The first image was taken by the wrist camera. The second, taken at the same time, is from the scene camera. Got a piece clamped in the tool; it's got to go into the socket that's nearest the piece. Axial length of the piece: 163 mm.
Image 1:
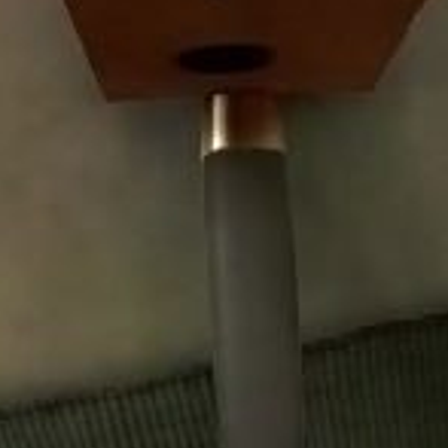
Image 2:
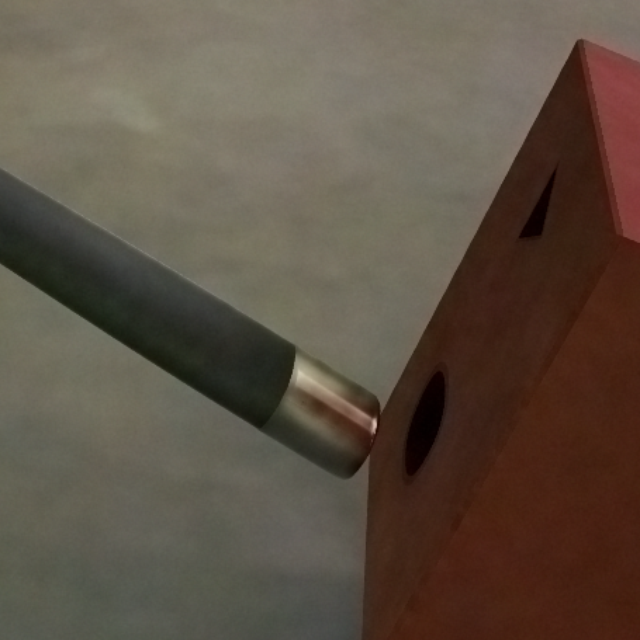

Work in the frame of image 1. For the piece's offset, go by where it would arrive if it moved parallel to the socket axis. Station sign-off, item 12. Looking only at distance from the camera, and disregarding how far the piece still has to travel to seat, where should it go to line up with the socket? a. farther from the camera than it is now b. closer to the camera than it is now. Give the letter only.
b
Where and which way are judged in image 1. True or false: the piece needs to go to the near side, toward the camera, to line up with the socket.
True
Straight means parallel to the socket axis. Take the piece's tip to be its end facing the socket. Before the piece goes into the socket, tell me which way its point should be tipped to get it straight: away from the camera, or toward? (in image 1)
Toward
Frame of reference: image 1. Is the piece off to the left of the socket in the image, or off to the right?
It's off to the right.
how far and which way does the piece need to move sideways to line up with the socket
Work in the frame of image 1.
2.1 mm left
